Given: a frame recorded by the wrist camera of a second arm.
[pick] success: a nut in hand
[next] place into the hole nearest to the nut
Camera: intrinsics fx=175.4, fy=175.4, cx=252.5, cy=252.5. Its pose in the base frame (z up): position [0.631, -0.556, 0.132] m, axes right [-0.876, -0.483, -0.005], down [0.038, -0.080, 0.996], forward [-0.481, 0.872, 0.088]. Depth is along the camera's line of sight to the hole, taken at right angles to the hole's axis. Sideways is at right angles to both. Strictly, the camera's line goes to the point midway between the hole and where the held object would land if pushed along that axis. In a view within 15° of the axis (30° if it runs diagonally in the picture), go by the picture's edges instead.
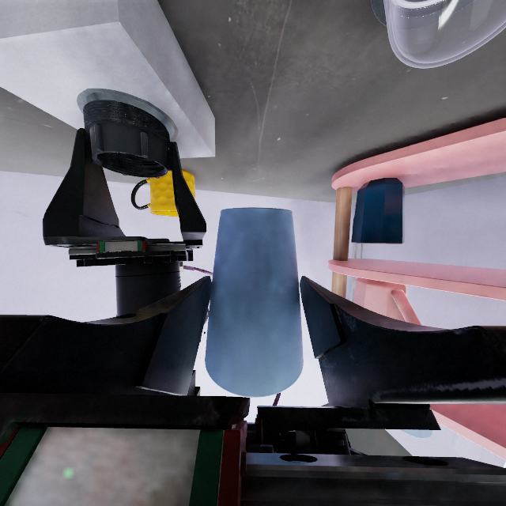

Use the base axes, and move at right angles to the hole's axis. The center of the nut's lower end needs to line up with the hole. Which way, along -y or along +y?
-y
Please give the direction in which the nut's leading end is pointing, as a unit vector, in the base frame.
[0.01, 0.02, -1.00]
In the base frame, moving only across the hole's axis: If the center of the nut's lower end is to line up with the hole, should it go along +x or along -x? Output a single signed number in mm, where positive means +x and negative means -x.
-2.7
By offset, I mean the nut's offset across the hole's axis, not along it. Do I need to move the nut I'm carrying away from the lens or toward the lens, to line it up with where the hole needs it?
I need to move it toward the lens.
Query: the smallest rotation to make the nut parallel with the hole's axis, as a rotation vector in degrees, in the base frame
[-1, 1, 0]
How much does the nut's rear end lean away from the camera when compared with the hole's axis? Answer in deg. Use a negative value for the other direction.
-1.2
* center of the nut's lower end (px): [130, 125]
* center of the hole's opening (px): [133, 122]
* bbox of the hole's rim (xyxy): [83, 92, 174, 142]
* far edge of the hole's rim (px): [134, 139]
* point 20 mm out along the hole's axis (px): [135, 149]
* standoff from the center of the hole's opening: 0.7 mm
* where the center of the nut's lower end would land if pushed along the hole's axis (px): [130, 124]
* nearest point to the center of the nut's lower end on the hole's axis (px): [134, 123]
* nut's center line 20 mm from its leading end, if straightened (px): [132, 151]
